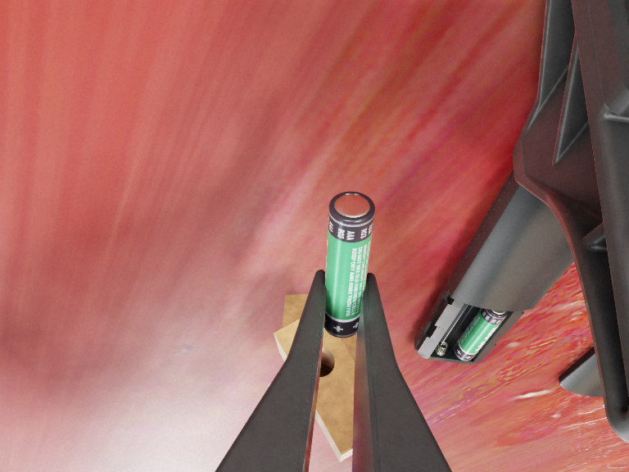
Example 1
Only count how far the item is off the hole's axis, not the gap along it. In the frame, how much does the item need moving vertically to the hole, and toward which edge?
3.9 mm, toward the top edge
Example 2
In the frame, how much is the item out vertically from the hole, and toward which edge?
3.9 mm, toward the bottom edge
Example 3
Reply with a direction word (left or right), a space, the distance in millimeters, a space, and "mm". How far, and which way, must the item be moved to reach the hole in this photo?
left 6.6 mm
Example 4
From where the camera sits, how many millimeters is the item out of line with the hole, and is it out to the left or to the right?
6.6 mm, to the right
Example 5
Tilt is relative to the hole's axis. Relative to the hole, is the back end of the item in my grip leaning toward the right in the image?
Yes
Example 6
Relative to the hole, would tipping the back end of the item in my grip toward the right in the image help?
No
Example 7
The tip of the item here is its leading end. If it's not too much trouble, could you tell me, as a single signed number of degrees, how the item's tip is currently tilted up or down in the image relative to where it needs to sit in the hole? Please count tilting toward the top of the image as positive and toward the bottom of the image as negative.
-20°
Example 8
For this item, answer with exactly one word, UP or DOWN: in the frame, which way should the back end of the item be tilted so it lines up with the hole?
DOWN
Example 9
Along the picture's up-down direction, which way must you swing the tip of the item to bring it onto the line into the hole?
Upward
